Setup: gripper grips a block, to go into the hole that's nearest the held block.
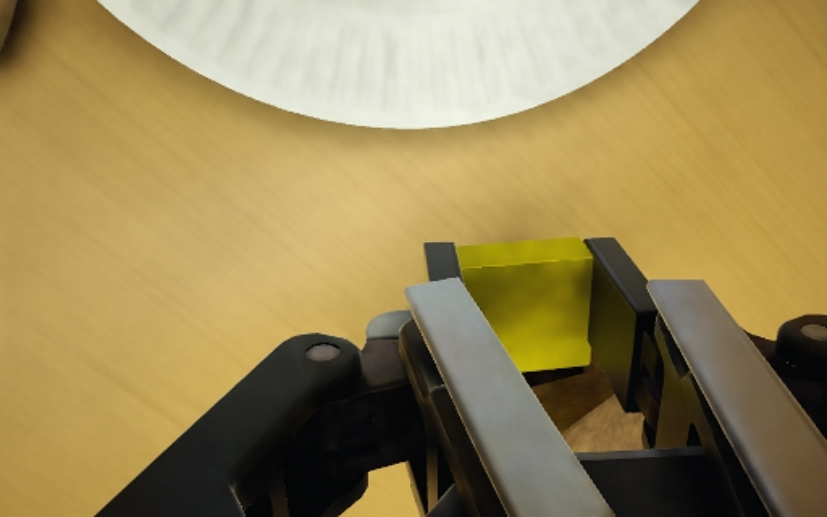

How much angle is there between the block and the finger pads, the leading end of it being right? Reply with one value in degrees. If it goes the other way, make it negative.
0
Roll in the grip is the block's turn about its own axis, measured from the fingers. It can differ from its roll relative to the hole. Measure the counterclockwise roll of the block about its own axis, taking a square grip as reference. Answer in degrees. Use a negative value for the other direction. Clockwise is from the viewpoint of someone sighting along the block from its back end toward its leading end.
6
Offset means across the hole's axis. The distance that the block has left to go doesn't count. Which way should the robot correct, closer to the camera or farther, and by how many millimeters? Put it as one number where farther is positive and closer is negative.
+8.0 mm
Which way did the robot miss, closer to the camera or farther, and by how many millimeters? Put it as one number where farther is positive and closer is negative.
-8.0 mm
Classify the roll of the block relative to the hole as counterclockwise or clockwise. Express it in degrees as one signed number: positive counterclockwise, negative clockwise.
3
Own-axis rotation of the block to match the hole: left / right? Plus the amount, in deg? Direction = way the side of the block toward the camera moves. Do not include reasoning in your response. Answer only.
Left, 3°
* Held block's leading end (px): (515, 359)
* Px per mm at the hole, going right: 4.1
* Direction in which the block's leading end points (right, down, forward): [0.02, 0.91, 0.40]
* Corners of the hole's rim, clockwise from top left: (451, 376), (578, 342), (596, 370), (459, 405)
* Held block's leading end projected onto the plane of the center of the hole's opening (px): (522, 391)
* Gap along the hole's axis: 0.0090 m
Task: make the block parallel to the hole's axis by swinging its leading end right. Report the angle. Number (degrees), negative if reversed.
12
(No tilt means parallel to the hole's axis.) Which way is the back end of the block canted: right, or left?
It's canted right.
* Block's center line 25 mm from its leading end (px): (518, 259)
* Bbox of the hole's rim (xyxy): [451, 342, 596, 405]
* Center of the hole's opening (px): (521, 373)
